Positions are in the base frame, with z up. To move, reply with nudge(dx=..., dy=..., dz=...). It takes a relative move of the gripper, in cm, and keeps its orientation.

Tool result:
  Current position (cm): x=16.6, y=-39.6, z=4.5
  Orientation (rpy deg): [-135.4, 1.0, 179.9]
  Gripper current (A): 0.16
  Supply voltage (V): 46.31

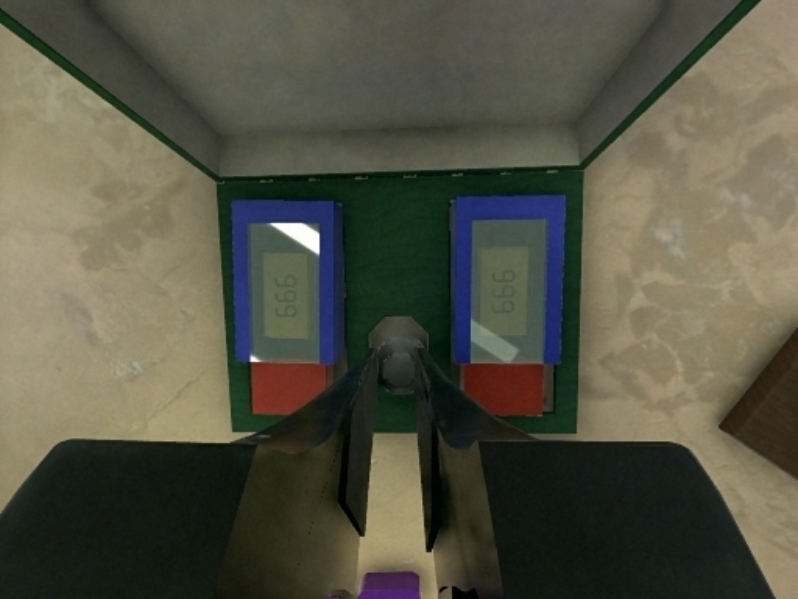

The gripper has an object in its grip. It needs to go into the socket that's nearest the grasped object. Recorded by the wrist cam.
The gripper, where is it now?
x=16.6, y=-39.6, z=4.5
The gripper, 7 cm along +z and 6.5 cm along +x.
nudge(dx=6.5, dy=0.0, dz=7.0)
